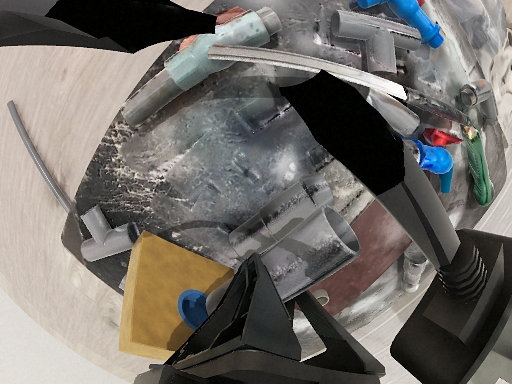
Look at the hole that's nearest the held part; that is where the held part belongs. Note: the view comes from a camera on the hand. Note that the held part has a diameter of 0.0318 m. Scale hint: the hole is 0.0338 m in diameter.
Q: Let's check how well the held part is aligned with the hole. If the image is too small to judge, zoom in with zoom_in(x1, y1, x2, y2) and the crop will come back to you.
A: zoom_in(110, 134, 360, 384)
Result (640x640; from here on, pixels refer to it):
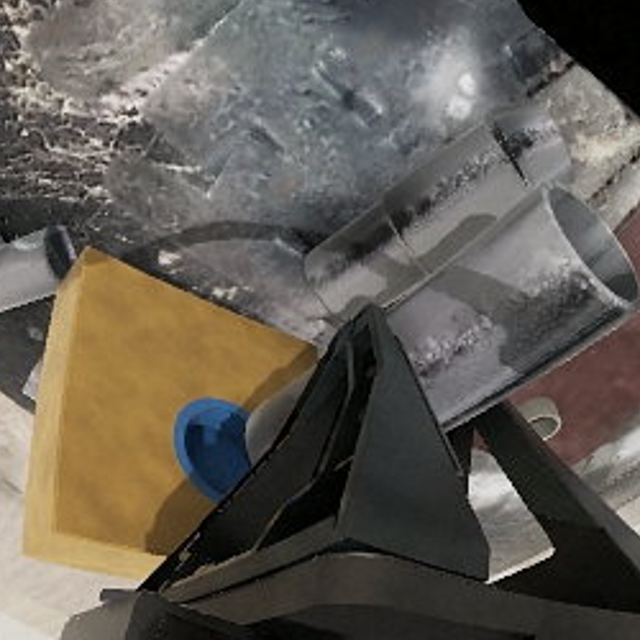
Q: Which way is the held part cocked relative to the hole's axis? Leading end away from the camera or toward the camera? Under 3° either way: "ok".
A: Away
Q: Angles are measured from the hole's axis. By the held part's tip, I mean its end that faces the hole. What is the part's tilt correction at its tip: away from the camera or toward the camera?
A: The tip needs 11° toward the camera.
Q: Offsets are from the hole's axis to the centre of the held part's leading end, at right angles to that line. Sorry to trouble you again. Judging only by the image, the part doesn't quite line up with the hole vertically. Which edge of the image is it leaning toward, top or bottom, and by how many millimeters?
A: Bottom, 9.7 mm
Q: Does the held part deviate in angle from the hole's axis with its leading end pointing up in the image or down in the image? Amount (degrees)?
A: Up, 3°
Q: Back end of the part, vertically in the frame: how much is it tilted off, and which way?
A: 3°, down
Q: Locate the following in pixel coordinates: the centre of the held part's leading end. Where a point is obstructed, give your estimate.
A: [292, 447]
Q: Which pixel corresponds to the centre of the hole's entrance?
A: [230, 453]
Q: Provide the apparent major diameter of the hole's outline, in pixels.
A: 106 px
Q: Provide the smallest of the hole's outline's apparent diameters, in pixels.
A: 74 px
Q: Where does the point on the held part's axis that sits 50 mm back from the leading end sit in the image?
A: [405, 379]
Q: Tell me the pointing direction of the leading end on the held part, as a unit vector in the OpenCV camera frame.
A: [-0.62, 0.65, 0.44]
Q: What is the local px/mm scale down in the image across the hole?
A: 3.1
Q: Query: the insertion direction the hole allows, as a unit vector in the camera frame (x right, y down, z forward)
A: [-0.68, 0.69, 0.26]
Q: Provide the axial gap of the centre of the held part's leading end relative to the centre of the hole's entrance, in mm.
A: 23.5 mm
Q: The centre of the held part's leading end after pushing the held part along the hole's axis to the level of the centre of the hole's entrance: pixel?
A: [247, 477]
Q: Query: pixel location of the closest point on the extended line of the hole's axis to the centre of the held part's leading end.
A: [273, 421]
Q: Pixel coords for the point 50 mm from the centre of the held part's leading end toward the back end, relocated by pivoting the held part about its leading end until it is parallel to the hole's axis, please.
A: [414, 358]
